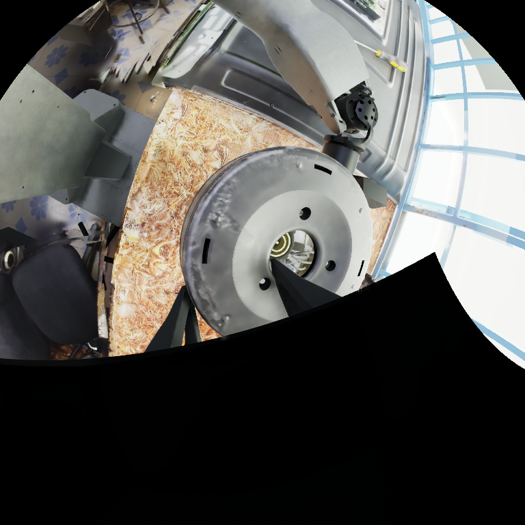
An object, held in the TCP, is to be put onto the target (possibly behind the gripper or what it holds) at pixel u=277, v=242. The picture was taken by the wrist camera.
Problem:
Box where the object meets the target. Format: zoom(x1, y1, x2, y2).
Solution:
zoom(130, 100, 410, 380)
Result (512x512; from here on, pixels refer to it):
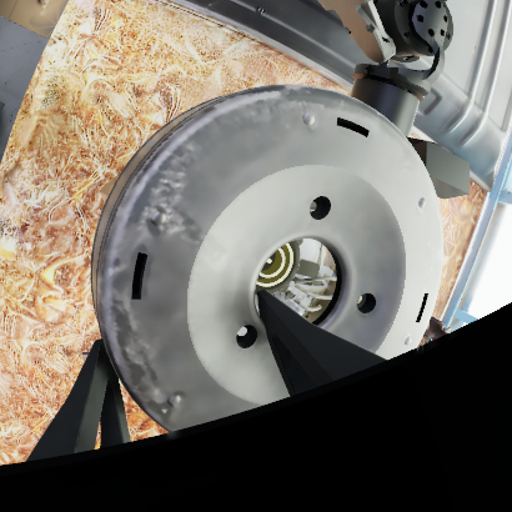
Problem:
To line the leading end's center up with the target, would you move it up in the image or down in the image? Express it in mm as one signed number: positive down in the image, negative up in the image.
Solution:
0
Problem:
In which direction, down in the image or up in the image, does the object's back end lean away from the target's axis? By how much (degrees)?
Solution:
Up, 1°
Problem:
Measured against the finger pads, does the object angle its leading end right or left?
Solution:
Left
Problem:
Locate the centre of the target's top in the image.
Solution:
(269, 261)
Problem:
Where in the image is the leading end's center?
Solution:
(276, 273)
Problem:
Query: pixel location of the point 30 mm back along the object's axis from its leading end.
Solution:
(313, 295)
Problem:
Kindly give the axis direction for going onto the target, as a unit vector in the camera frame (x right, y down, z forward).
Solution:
[-0.36, -0.34, 0.87]
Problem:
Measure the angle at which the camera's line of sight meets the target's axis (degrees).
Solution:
29°
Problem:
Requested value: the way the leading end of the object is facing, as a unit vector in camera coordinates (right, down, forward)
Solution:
[-0.37, -0.32, 0.88]
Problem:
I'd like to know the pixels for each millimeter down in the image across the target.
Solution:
2.0
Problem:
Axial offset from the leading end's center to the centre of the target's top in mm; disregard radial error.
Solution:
19 mm
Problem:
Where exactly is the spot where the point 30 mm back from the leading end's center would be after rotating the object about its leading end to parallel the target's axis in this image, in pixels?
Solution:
(312, 297)
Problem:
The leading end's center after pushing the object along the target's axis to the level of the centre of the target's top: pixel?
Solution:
(259, 262)
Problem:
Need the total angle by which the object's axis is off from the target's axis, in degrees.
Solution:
1°
